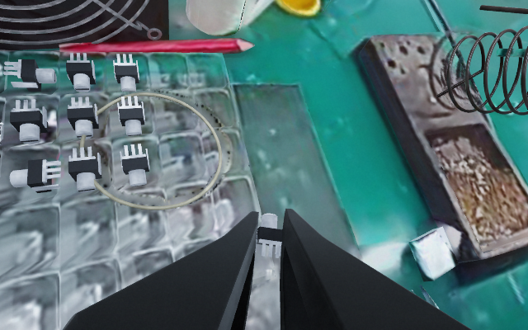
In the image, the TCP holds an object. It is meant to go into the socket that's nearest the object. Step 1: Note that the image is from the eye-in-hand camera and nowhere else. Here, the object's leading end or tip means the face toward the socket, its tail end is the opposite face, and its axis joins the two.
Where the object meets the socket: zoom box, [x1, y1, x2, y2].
[150, 170, 310, 330]
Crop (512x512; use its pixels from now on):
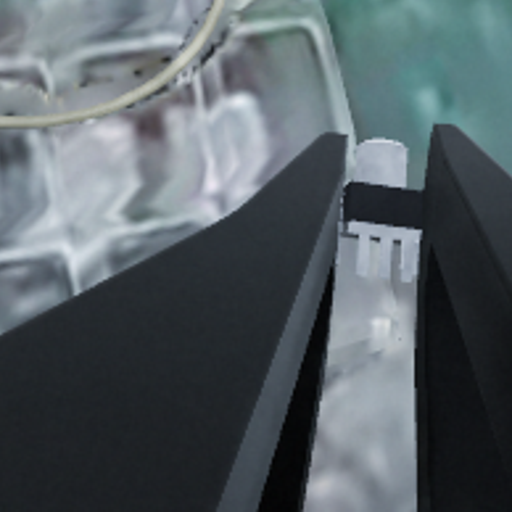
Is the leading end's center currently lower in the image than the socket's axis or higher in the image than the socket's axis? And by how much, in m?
Higher, 0.0039 m
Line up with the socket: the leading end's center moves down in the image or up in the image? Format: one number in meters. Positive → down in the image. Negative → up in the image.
0.0039
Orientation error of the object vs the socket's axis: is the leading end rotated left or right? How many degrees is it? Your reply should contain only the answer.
0°
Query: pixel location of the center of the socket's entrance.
x=311, y=263
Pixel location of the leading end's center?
x=366, y=221
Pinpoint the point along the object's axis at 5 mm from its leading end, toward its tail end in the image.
x=378, y=213
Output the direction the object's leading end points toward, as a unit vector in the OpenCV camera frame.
[-0.27, 0.40, 0.87]
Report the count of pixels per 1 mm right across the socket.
7.5
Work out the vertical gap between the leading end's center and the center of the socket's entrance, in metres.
0.0094 m
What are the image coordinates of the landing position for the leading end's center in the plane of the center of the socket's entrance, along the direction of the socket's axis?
x=347, y=235
